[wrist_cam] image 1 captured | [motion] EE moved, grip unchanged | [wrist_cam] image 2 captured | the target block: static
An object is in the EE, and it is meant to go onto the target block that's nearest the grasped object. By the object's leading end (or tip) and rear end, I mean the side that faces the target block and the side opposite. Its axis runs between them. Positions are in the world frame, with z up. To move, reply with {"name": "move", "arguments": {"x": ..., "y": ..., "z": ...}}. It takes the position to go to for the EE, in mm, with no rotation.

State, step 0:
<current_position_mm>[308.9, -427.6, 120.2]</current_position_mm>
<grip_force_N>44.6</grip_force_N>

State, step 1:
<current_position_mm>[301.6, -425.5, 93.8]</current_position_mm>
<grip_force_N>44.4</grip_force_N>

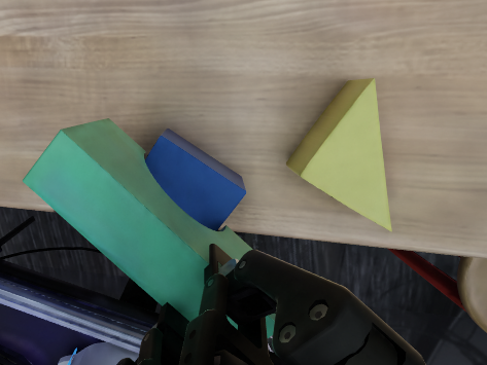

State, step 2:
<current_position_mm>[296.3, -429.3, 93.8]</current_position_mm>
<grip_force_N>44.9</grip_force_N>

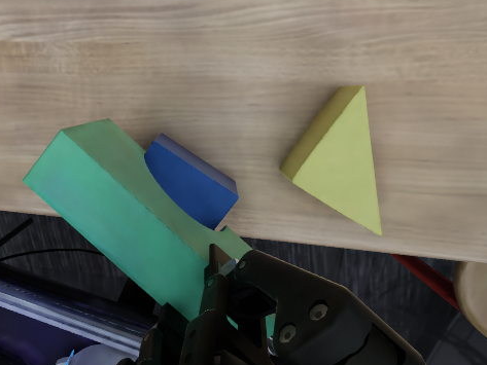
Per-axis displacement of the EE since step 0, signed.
[-12.6, -1.7, -26.4]
